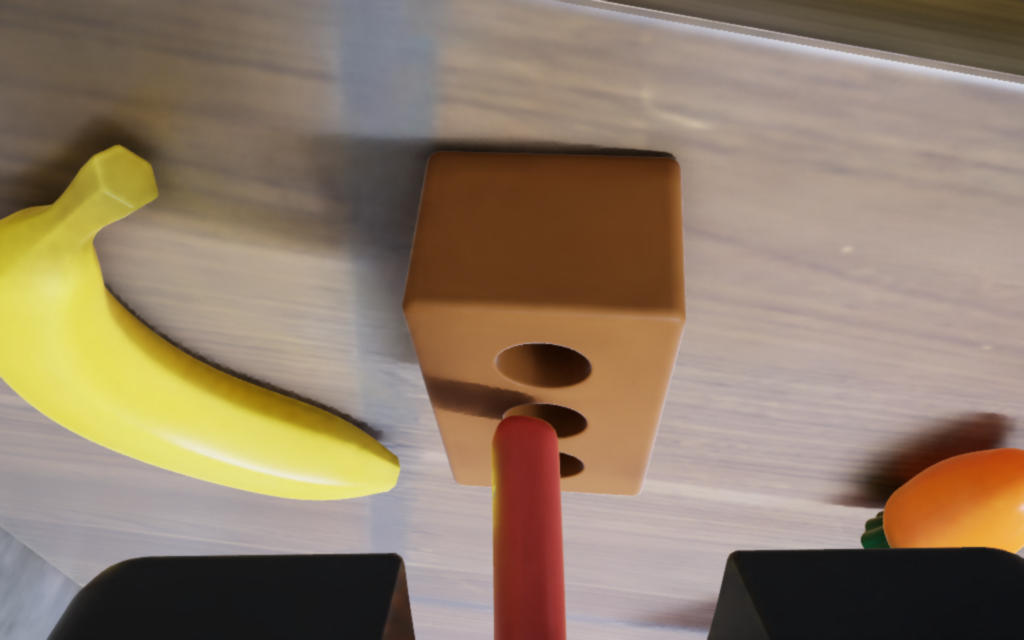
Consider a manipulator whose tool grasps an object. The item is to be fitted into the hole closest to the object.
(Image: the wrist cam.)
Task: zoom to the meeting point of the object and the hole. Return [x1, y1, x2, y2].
[340, 290, 690, 640]
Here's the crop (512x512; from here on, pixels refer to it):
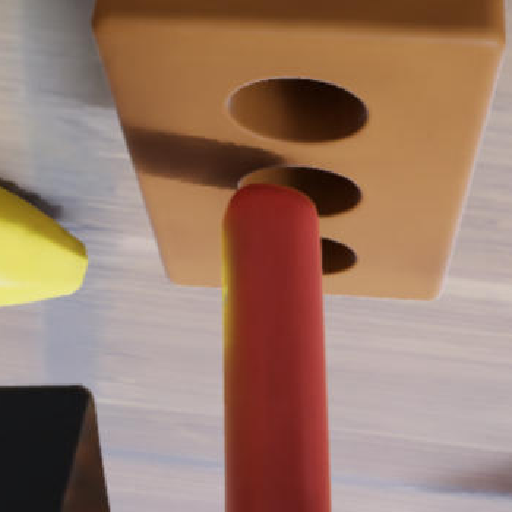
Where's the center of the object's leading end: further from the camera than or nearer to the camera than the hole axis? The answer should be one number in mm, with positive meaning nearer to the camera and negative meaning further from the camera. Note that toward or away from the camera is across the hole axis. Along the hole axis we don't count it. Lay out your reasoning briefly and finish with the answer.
Leading end at [269, 196], hole at [299, 193]
Gap along the axis ≈ 4.2 mm
Pushed straight in, it lands at [271, 172]
Its miss has a component of 18.3 px nearer to the camera
Scale that way ≈ 2.64 px/mm
Offset = 18.3 / 2.64 = 6.9 mm
So: +6.9
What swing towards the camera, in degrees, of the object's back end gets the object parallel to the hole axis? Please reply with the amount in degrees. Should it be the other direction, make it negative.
-10
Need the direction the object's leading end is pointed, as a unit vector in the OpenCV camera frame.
[0.06, -0.75, 0.66]
